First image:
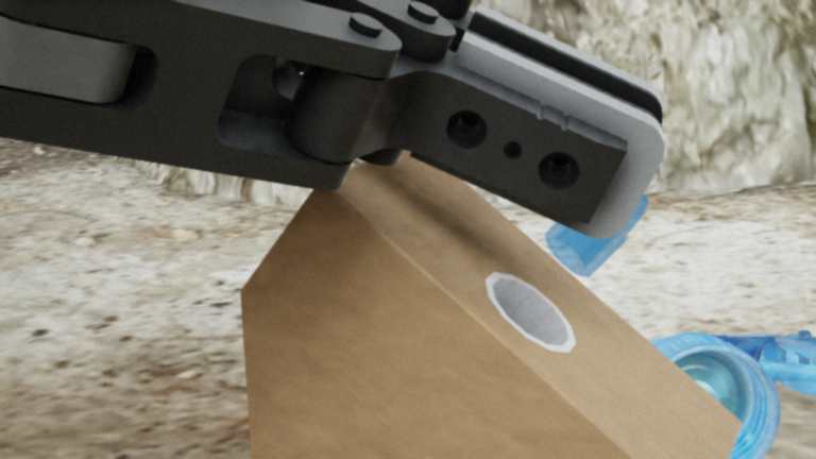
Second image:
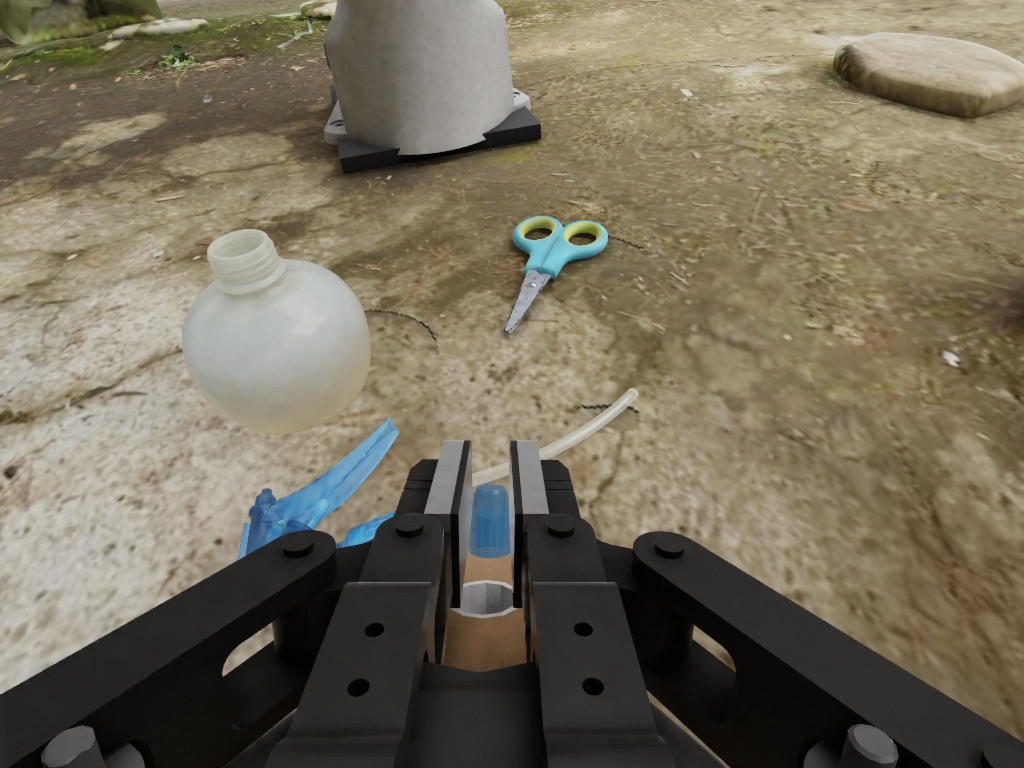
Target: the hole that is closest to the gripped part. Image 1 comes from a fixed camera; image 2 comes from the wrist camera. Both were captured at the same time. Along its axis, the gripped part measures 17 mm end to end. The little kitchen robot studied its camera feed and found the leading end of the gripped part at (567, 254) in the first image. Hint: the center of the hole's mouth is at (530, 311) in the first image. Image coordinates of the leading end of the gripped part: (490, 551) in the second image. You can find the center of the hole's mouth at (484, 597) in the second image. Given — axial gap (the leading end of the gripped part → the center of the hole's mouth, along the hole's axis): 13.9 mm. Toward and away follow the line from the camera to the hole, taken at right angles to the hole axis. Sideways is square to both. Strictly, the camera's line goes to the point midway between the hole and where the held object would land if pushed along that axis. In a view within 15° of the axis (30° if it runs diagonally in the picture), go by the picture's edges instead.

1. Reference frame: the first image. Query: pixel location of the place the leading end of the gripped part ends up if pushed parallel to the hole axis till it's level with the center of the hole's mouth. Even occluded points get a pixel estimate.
(521, 309)

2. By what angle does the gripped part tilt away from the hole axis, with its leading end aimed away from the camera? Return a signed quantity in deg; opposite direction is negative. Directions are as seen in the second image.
-4

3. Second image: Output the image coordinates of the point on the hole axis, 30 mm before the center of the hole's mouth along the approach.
(483, 489)

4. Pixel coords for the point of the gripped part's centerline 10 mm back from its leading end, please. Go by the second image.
(490, 513)

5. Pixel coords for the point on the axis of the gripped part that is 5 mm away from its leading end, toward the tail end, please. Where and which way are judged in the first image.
(586, 236)

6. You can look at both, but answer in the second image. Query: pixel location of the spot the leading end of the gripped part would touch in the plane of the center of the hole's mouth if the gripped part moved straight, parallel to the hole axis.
(490, 601)

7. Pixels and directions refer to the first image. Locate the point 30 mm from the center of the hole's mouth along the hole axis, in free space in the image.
(633, 191)

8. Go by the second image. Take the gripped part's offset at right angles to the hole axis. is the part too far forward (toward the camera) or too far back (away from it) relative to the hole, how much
too far forward, 2 mm

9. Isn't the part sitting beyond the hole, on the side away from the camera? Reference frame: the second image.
No

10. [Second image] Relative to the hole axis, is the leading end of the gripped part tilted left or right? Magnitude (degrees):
1° left
